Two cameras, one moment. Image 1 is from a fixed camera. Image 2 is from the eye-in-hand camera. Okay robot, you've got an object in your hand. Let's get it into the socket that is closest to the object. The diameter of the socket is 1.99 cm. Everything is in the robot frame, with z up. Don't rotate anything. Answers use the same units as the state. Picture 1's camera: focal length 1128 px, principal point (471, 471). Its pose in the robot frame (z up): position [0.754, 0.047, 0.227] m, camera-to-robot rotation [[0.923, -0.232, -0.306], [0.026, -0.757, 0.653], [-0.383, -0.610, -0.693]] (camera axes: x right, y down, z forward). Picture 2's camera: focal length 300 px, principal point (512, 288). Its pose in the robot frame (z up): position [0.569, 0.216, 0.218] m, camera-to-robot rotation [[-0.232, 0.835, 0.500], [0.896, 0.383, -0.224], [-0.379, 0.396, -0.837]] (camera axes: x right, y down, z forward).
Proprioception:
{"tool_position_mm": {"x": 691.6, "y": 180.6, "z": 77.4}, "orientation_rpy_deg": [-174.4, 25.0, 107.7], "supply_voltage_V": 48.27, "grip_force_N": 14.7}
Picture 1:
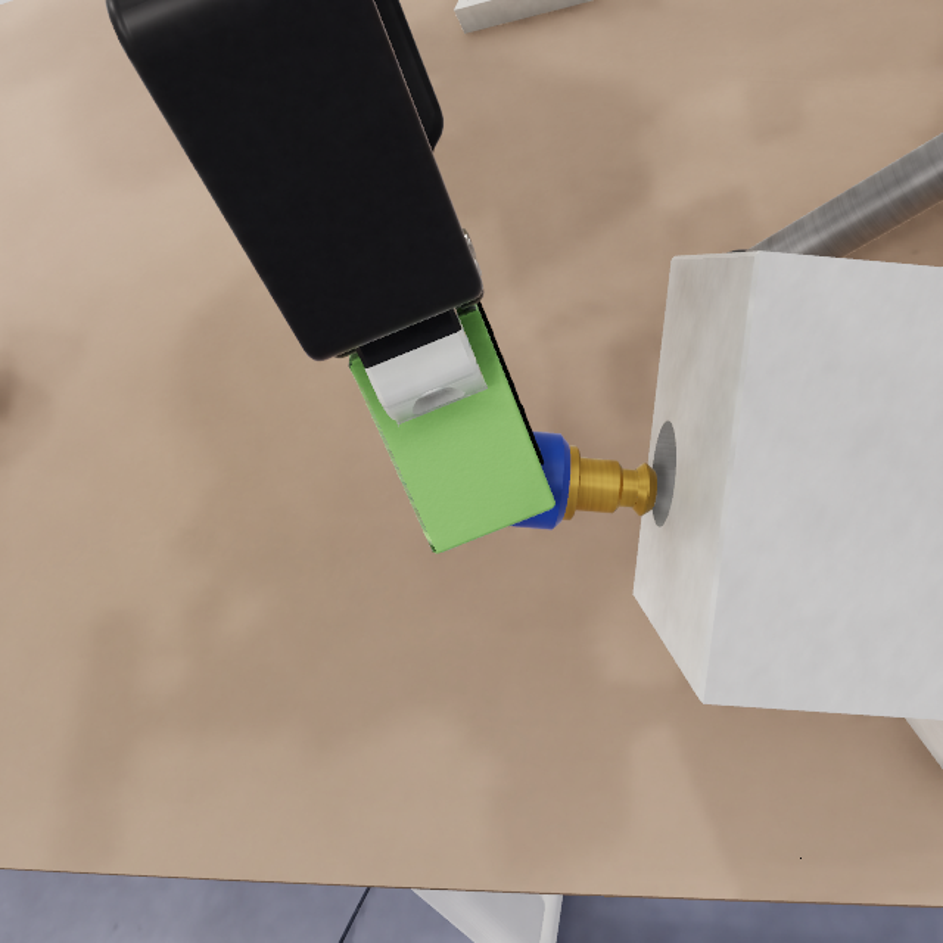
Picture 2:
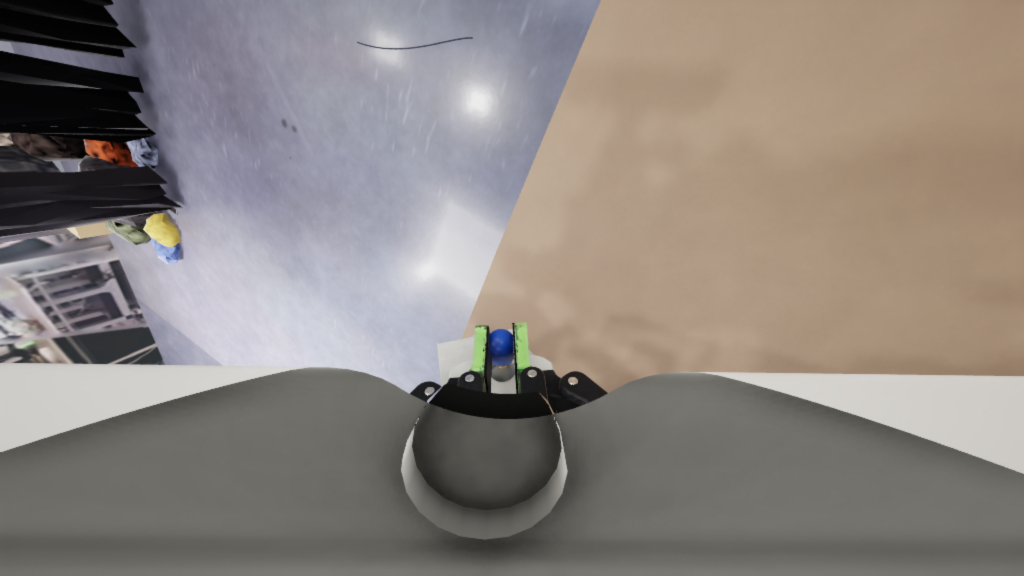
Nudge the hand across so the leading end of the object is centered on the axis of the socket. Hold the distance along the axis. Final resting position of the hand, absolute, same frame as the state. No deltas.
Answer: {"x": 693.0, "y": 182.3, "z": 80.0}

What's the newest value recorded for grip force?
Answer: 14.7 N
